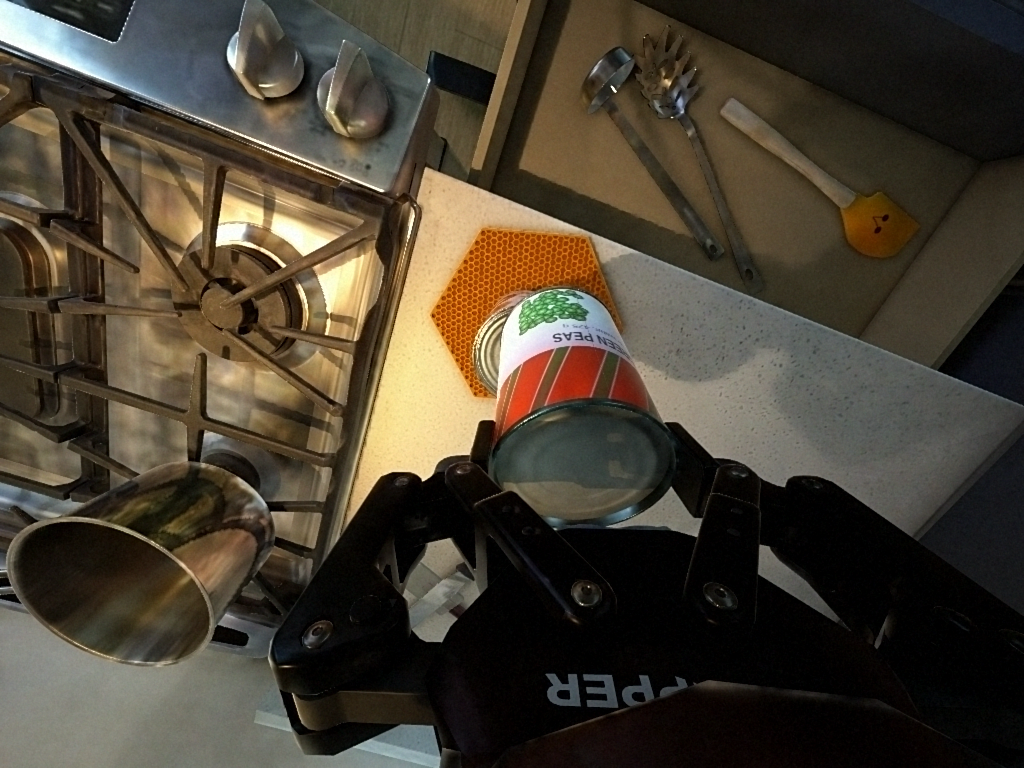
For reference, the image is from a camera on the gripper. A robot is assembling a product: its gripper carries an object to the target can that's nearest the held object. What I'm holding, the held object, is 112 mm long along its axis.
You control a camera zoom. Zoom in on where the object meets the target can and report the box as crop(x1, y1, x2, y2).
crop(420, 170, 730, 480)
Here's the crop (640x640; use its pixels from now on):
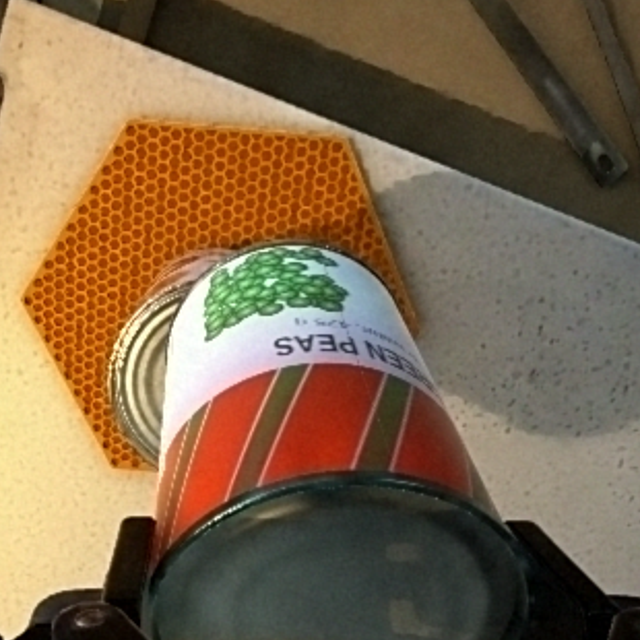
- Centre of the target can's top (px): (214, 387)
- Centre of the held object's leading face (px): (283, 353)
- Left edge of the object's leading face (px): (165, 353)
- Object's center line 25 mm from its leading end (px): (291, 395)
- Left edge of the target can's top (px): (106, 386)
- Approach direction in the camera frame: [0.03, -0.34, 0.94]
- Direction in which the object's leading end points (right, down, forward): [0.01, -0.58, 0.82]

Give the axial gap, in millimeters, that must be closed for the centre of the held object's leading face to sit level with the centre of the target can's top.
Hard to tell from this far: roughly 0 to 22 mm. A closer look would settle it.
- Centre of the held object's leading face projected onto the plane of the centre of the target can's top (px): (280, 345)
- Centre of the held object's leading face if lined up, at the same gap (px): (214, 398)
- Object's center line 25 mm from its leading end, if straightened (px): (291, 373)

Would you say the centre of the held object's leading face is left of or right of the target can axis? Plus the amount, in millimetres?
21.8 mm right

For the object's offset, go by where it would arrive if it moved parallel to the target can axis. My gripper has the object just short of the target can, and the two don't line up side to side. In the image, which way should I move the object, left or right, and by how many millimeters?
Left, 21.8 mm

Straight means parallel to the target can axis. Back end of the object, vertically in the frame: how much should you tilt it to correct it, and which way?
16°, up

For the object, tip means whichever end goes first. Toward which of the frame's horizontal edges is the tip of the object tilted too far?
Toward the top edge

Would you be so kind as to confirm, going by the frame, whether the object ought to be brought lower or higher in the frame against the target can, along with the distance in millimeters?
Lower, 15.0 mm

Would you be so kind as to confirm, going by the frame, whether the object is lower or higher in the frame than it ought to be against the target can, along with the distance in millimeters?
Higher, 15.0 mm

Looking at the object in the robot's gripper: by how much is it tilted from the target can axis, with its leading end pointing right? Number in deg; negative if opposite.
-1
